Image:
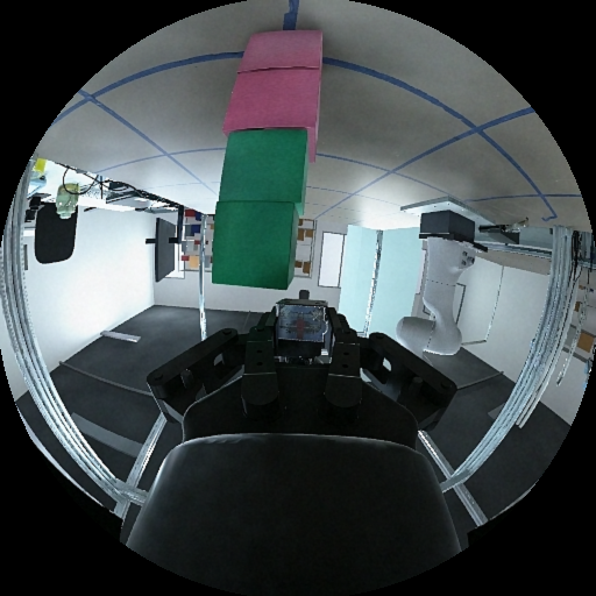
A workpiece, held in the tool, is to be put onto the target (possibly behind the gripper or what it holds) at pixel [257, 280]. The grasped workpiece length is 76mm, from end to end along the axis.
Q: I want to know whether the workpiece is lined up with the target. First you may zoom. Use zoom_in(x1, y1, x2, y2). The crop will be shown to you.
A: zoom_in(130, 190, 420, 480)
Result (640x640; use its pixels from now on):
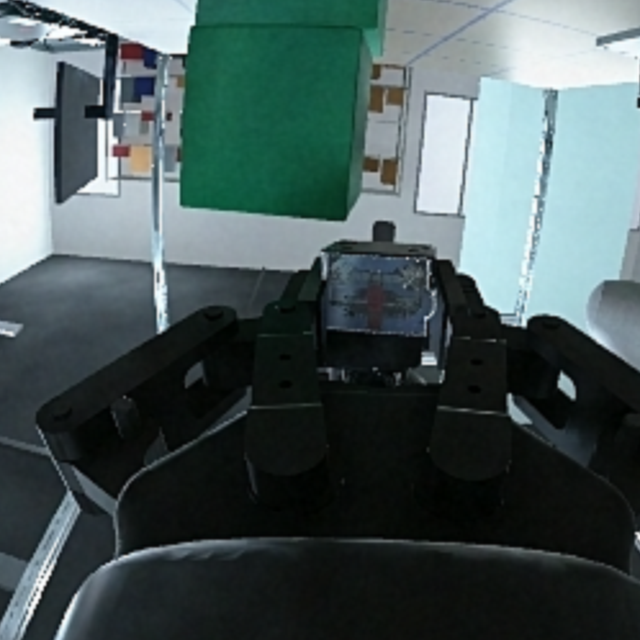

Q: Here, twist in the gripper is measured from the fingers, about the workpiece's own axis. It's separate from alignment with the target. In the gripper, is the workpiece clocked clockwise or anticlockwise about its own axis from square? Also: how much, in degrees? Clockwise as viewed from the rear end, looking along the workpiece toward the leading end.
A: anticlockwise, 7°

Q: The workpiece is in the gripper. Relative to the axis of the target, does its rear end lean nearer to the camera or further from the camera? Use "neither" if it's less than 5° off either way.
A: nearer

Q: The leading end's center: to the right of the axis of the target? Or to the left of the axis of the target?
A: right

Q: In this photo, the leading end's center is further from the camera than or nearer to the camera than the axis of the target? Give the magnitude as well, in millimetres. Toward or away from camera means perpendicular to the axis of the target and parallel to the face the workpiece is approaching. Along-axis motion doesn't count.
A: Hard to tell from this view: somewhere between 15 mm nearer and 2 mm further. I'd look again from closer, or from another side.

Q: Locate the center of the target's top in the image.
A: (280, 200)

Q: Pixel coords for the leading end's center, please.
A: (381, 247)

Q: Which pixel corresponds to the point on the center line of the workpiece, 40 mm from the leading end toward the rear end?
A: (376, 364)

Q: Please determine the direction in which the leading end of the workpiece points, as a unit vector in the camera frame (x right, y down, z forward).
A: [0.04, -0.99, -0.12]

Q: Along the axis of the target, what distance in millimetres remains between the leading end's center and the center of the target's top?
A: 12 mm

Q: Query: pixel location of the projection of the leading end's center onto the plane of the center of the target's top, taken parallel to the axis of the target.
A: (385, 209)
